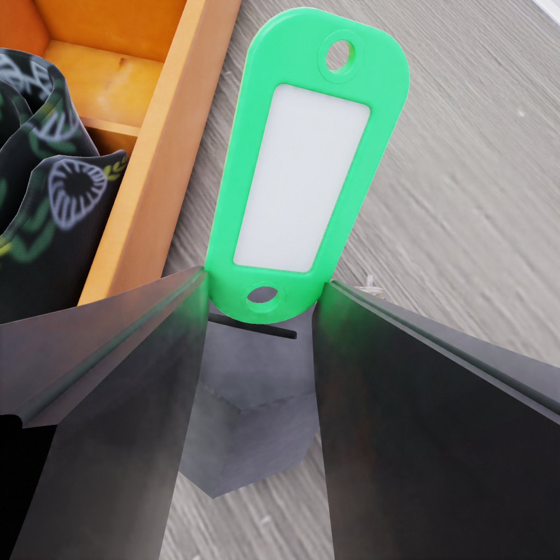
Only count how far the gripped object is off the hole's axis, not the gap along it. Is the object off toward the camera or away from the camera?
toward the camera
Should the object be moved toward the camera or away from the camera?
away from the camera
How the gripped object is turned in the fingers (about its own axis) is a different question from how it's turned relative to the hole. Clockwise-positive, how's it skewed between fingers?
-9°
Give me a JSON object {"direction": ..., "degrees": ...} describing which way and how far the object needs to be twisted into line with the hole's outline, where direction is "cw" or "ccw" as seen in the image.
{"direction": "cw", "degrees": 12}
